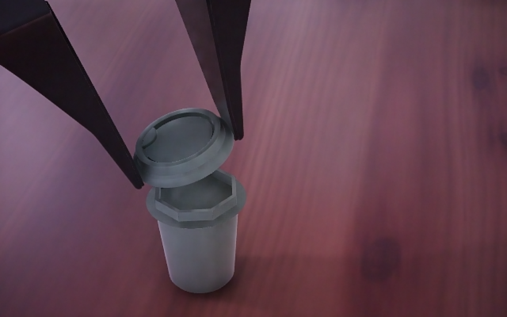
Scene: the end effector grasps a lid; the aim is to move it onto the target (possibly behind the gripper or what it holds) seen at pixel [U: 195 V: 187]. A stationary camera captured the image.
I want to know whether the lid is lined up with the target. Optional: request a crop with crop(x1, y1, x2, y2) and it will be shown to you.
crop(70, 30, 270, 230)
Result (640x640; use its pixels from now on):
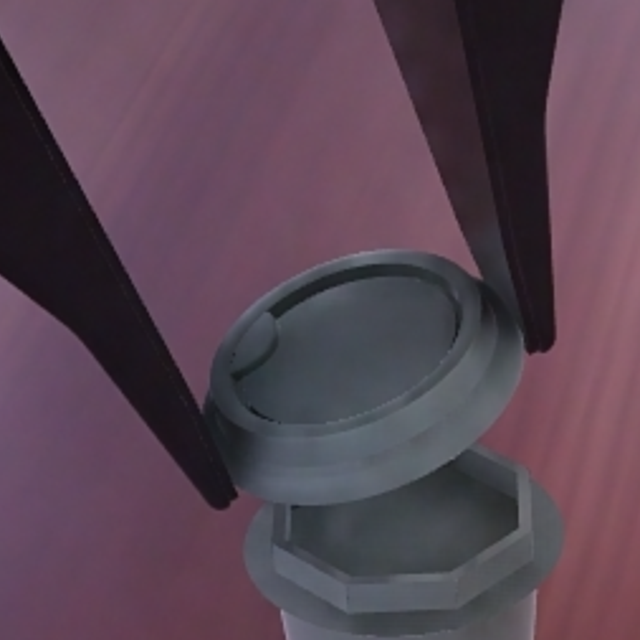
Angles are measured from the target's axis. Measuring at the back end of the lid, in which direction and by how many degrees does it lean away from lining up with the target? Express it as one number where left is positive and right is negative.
+15°
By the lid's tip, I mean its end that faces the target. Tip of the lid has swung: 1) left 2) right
2
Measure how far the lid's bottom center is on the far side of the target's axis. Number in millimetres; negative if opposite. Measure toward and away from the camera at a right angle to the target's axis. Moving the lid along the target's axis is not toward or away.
+2
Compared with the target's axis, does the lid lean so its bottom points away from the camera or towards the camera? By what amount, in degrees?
Away, 5°
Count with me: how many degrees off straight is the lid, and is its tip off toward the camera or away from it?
5 degrees, away from the camera.
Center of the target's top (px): [401, 505]
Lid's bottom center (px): [365, 390]
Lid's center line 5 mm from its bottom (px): [351, 355]
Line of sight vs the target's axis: 55°
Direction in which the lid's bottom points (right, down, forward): [0.27, 0.74, 0.62]
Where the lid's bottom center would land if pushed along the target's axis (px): [374, 496]
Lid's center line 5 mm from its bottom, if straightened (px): [362, 351]
